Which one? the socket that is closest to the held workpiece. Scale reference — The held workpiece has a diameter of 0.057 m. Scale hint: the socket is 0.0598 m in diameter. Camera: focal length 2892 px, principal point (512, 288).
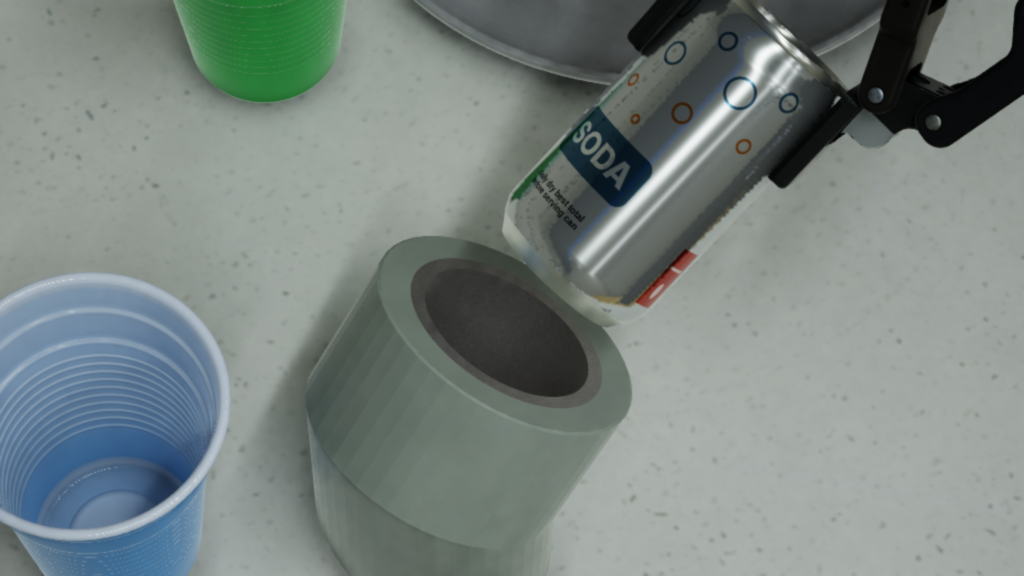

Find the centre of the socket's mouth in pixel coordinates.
(507, 331)
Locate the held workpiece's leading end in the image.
(555, 278)
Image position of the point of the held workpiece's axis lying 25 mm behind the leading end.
(609, 220)
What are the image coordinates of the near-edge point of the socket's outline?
(481, 371)
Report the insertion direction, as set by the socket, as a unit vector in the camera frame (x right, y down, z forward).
[-0.48, 0.73, 0.48]
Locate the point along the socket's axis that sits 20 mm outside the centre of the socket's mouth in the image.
(537, 286)
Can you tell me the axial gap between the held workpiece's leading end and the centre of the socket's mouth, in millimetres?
30 mm
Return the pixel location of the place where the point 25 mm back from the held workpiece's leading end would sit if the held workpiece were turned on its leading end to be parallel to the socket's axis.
(594, 218)
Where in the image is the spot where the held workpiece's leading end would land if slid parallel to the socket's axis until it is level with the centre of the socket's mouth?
(508, 347)
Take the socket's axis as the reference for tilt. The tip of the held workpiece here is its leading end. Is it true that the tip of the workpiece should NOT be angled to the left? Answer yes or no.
yes
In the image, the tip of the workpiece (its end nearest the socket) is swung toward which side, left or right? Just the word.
left
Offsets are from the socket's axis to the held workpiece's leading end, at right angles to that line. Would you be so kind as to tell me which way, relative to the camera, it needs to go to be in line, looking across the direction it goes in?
Away from the camera
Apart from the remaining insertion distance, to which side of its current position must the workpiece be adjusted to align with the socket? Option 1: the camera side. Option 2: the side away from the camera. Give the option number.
2
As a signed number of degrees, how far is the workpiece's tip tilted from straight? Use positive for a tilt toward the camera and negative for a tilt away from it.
+19°
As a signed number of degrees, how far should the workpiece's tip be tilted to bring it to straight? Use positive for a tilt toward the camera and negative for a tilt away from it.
-19°
